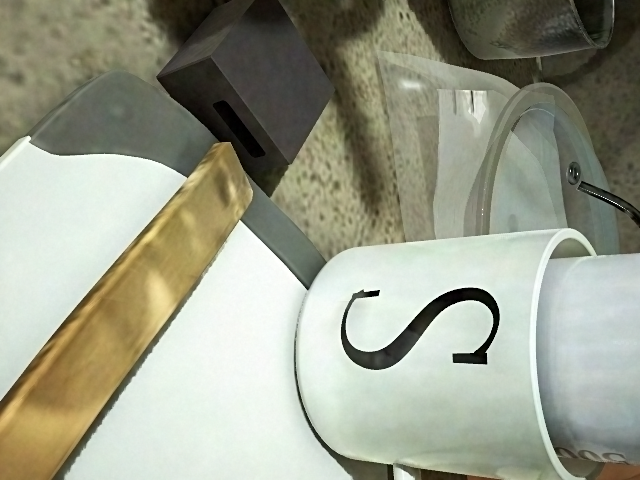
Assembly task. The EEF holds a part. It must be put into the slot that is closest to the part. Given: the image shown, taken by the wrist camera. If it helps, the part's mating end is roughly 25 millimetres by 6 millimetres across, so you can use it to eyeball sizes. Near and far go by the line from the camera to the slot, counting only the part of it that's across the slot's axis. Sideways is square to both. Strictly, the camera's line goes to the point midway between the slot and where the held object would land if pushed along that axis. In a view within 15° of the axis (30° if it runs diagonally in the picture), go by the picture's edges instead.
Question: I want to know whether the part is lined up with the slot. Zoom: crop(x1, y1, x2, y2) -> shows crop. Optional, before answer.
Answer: crop(80, 40, 430, 390)
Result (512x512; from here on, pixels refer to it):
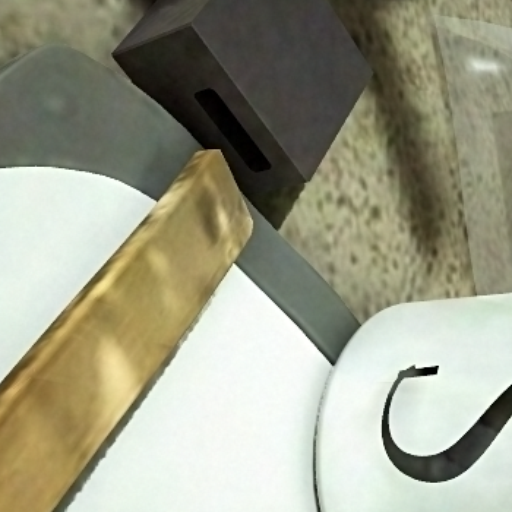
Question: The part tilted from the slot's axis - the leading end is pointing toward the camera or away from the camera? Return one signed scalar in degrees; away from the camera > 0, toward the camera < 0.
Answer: 19
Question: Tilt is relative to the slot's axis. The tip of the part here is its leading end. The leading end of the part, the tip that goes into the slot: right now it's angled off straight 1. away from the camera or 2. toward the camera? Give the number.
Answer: 1
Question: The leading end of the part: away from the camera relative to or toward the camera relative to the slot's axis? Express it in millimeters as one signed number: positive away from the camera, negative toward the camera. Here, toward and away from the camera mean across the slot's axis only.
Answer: 5.0
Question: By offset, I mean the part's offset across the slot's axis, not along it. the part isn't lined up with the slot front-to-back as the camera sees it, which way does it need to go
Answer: forward, toward the camera
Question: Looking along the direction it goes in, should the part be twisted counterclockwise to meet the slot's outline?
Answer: Yes.
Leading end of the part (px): x=229, y=187
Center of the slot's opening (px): x=233, y=131
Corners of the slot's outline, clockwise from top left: x=191, y=93, x=212, y=86, x=273, y=168, x=253, y=173
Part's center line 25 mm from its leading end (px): x=191, y=237
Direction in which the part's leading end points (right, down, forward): [0.24, -0.54, 0.81]
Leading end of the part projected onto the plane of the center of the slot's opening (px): x=249, y=157
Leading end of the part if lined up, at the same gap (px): x=212, y=162
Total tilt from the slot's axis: 20 deg
